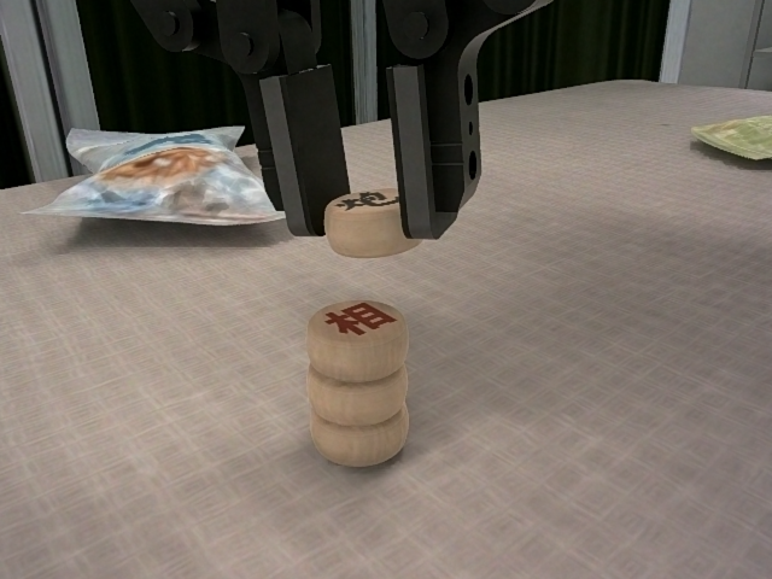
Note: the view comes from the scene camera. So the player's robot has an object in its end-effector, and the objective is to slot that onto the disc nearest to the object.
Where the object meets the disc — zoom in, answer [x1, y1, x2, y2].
[300, 150, 530, 380]
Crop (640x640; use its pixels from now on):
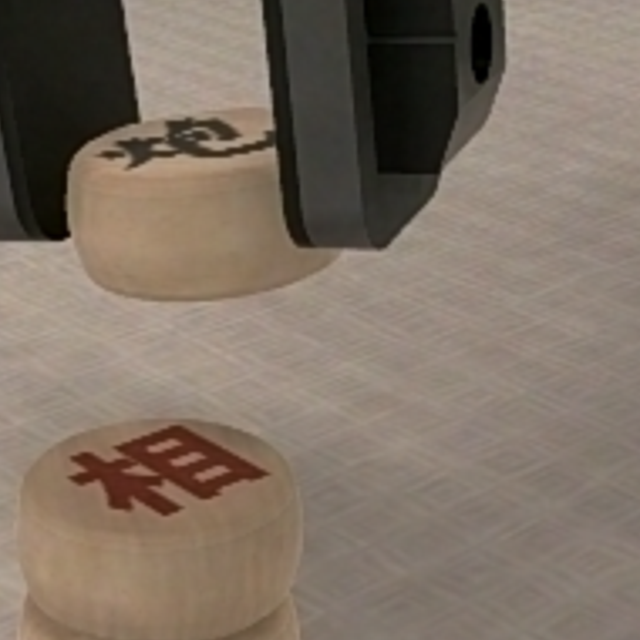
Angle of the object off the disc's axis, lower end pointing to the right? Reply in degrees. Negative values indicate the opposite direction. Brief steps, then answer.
Lower end at [217, 259]
10 mm back along its center line: [203, 149]
If it were straight, that would be at [215, 149]
The difference has a component of 11.2 px to the left
At about 11.76 px/mm, that's 11.2 / 11.76 = 1.0 mm
Its top leans asin(1.0 / 10) = 6° that way, so its lower end points to the right
=> 6
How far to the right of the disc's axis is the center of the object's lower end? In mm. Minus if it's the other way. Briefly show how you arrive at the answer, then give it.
Lower end at [217, 259], disc at [157, 470]
Gap along the axis ≈ 14.5 mm
Pushed straight on, it lands at [220, 409]
Its miss has a component of 65.0 px to the right
Scale that way ≈ 11.44 px/mm
Offset = 65.0 / 11.44 = 5.7 mm
=> 5.7
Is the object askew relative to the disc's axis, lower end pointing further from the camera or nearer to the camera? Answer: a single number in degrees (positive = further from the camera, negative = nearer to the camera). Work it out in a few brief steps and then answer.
Lower end at [217, 259]
10 mm back along its center line: [203, 149]
If it were straight, that would be at [215, 149]
The difference has a component of 1.1 px further from the camera
At about 3.48 px/mm, that's 1.1 / 3.48 = 0.3 mm
Its top leans asin(0.3 / 10) = 2° that way, so its lower end points nearer to the camera
=> -2
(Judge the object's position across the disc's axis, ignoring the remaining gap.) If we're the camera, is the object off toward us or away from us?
away from us
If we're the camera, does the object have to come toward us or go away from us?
toward us
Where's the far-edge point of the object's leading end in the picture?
[214, 219]
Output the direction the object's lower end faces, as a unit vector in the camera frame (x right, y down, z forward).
[0.11, 0.92, 0.39]
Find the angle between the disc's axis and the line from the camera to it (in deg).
63°
